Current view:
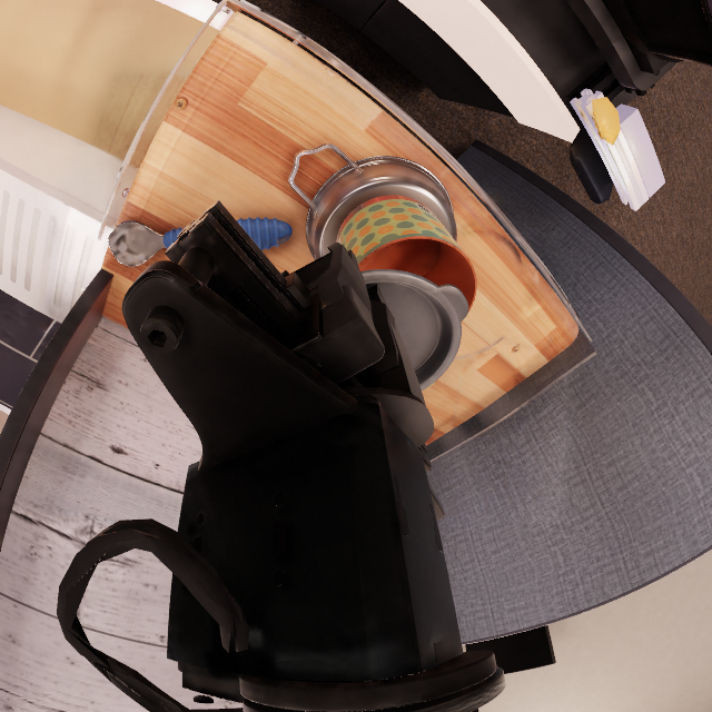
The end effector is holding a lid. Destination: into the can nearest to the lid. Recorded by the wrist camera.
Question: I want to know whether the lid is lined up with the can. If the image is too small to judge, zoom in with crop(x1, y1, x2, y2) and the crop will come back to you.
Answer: crop(150, 70, 560, 480)
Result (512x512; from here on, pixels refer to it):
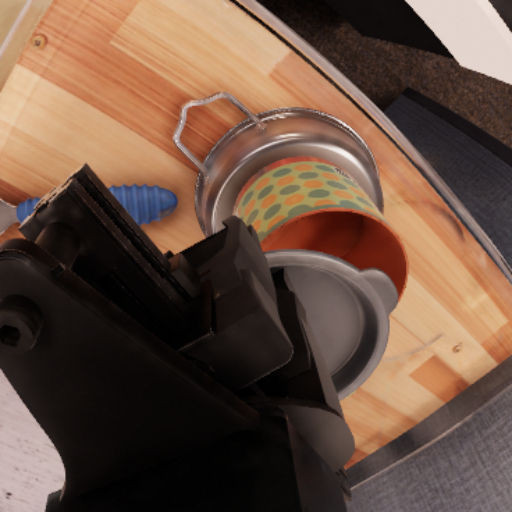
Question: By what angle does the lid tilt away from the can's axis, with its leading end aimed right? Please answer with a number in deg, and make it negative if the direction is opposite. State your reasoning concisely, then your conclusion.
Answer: Leading end at [279, 335]
10 mm back along its center line: [283, 358]
If it were straight, that would be at [283, 358]
The difference has a component of 0.5 px right
At about 3.48 px/mm, that's 0.5 / 3.48 = 0.1 mm
Its rear end leans asin(0.1 / 10) = 1° that way, so its leading end points left
=> -1
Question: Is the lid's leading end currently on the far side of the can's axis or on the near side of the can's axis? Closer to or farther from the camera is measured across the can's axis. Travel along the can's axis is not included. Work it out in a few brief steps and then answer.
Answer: Leading end at [279, 335], can at [328, 285]
Gap along the axis ≈ 30.0 mm
Pushed straight in, it lands at [268, 279]
Its miss has a component of 22.1 px to the near side
Scale that way ≈ 2.23 px/mm
Offset = 22.1 / 2.23 = 9.9 mm
=> near side
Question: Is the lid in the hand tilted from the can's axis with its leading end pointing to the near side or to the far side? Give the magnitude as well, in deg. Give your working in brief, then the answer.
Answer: If it were straight, the lid would be seen about 42° from end-on
It's seen about 41° from end-on
Its rear end leans 42 - 41 = 1° to the near side, so its leading end points to the far side
=> far side, 1°
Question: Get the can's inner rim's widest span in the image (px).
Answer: 164 px
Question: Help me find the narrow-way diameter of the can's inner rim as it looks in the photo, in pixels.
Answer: 131 px
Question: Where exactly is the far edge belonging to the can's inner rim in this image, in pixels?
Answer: [341, 342]
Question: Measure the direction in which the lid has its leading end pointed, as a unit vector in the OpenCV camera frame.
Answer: [-0.10, -0.68, 0.72]
